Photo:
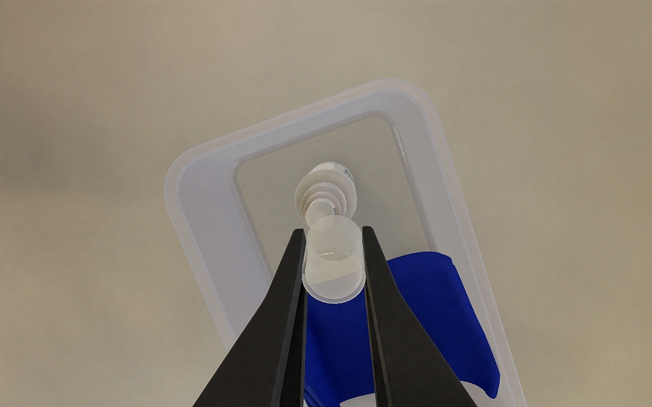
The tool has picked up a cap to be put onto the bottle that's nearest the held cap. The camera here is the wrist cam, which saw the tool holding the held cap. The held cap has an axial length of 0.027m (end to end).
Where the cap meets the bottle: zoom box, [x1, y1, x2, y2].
[260, 150, 400, 290]
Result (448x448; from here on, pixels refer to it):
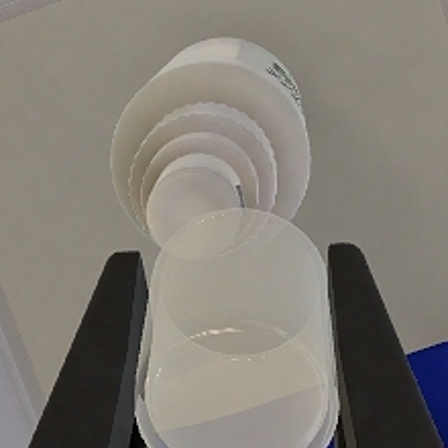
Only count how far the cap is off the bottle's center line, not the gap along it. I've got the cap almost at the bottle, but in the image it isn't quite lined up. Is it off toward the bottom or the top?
bottom
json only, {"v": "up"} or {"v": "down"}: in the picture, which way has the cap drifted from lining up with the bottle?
{"v": "down"}
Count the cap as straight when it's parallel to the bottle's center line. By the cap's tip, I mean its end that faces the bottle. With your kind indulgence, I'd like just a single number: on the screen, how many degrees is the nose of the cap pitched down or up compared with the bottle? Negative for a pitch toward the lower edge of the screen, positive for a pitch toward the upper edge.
+14°
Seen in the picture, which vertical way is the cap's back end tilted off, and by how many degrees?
Down, 14°
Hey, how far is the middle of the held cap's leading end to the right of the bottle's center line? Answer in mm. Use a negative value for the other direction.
+7.3
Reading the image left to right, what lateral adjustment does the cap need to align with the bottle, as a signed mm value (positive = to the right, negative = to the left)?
-7.3 mm
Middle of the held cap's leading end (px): (239, 285)
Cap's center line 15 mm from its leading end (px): (237, 351)
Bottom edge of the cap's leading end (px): (239, 361)
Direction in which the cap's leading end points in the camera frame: [0.03, -0.40, 0.92]
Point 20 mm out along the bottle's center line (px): (183, 247)
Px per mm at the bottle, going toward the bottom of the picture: 6.9
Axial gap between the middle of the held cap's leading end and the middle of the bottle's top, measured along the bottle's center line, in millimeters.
Hard to tell when looking along the axis: roughly 11 to 30 mm. A side view would settle it.
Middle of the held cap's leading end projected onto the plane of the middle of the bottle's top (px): (244, 240)
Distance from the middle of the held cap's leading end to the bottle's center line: 8.1 mm
